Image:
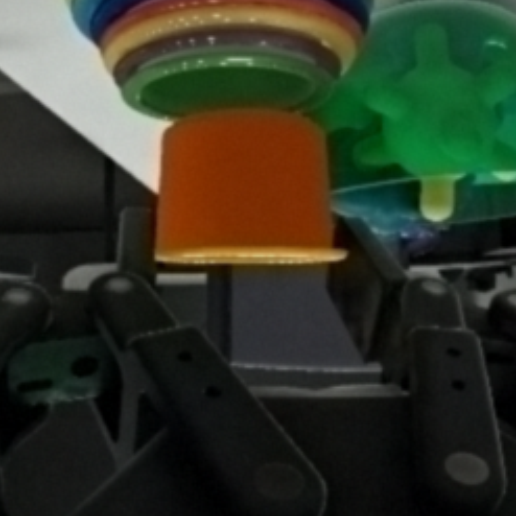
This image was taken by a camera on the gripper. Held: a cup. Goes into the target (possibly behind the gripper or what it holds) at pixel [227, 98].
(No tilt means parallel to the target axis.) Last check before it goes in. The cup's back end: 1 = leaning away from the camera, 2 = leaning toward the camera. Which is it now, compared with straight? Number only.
1
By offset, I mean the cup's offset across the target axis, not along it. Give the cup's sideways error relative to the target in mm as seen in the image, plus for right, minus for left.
+3.7 mm
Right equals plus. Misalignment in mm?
3.7 mm
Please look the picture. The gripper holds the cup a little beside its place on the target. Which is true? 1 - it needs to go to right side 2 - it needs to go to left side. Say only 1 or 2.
2
